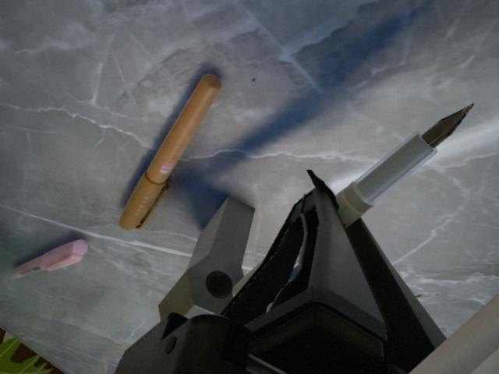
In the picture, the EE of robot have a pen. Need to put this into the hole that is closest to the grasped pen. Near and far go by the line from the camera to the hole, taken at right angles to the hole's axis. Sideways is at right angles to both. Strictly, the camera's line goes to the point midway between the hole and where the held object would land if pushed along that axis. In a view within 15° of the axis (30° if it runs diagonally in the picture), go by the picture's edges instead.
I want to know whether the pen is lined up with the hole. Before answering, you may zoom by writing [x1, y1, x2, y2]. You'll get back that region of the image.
[190, 250, 290, 350]
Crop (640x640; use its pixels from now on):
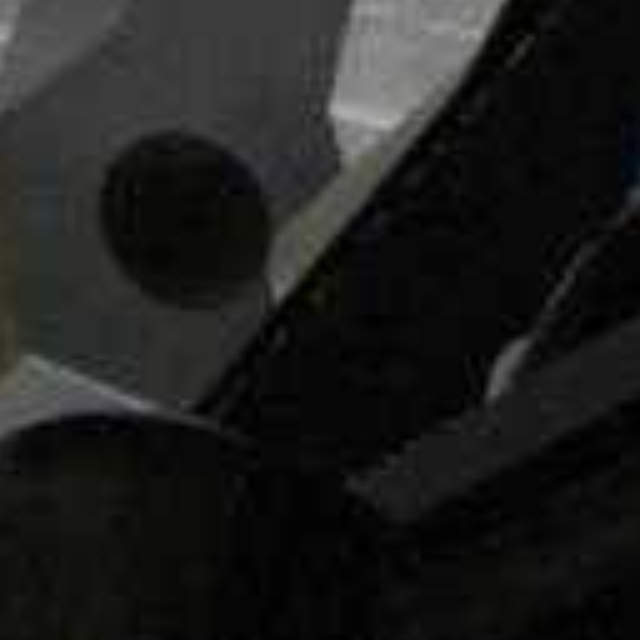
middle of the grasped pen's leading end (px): [312, 290]
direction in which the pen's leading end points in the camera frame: [-0.57, 0.61, 0.55]
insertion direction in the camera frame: [-0.45, 0.56, 0.70]
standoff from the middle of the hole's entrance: 5.0 mm
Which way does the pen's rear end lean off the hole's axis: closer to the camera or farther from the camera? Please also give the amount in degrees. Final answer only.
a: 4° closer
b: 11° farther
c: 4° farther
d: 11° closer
b
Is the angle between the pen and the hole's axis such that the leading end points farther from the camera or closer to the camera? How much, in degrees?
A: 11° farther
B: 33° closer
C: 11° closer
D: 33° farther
C
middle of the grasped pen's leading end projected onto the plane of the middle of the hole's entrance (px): [284, 315]
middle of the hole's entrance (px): [186, 220]
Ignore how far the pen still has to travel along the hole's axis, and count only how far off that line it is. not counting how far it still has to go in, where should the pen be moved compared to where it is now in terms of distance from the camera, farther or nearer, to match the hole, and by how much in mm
nearer, 1.0 mm
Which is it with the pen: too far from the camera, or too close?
Too far from the camera, 1.0 mm.
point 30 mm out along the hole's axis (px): [361, 47]
